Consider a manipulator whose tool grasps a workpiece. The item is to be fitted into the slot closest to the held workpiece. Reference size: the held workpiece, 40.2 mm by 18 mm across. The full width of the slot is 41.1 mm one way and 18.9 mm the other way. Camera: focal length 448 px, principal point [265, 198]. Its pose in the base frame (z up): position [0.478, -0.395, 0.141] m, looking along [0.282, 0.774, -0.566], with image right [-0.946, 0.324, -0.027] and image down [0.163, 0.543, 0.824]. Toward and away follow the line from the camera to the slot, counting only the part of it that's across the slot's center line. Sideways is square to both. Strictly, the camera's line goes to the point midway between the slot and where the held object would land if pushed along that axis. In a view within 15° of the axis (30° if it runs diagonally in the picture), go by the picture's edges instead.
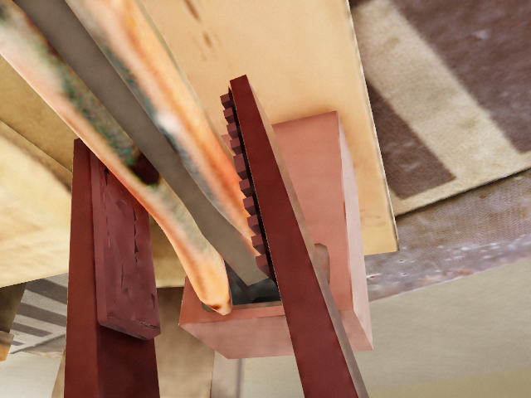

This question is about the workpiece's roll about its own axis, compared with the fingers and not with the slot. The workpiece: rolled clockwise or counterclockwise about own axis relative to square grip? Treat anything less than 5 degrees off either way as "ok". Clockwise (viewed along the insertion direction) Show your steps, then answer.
Across its leading end, its midline runs from [213, 294] to [309, 255]
Square in the fingers, that would run from [212, 289] to [311, 260]
So it's rolled about 7° counterclockwise
=> Counterclockwise
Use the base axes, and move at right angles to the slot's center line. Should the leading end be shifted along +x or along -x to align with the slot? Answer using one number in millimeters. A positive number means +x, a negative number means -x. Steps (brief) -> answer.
Move right ≈ 0.3 mm, along [-0.80, 0.00, -0.60]
Move to the far side ≈ -0.2 mm, along [0.60, 0.00, -0.80]
x: 0.3 × -0.8 + -0.2 × 0.6 = -0.4 mm
=> -0.4
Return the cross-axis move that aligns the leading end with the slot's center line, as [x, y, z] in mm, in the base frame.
[-0.3, 0.0, 0.0]
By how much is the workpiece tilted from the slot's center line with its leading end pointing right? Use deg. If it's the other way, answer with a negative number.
-1
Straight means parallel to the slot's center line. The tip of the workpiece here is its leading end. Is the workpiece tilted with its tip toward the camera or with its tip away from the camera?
It's tilted 2° with its tip away from the camera.
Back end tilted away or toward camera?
toward
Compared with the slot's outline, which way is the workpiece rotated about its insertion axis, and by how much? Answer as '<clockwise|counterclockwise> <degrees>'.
counterclockwise 18
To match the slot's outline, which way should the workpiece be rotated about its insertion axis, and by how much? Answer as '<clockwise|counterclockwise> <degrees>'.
clockwise 18
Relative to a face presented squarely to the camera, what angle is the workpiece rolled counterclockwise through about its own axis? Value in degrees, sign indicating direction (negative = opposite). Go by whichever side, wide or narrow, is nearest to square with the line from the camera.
-17
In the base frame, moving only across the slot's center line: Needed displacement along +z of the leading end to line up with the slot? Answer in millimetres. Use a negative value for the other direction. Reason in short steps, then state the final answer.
Move right ≈ 0.3 mm, along [-0.80, 0.00, -0.60]
Move to the far side ≈ -0.2 mm, along [0.60, 0.00, -0.80]
z: 0.3 × -0.6 + -0.2 × -0.8 = 0.0 mm
=> 0.0
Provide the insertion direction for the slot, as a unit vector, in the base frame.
[0.00, 1.00, 0.00]
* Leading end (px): [261, 275]
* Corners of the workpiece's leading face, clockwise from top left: [208, 273], [301, 235], [318, 277], [218, 317]
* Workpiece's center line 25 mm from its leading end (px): [237, 243]
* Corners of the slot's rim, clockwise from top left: [214, 260], [318, 247], [320, 296], [209, 307]
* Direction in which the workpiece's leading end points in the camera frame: [0.29, 0.54, 0.79]
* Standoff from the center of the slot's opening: 2.1 mm
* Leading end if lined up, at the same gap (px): [261, 275]
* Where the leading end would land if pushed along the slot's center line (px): [263, 277]
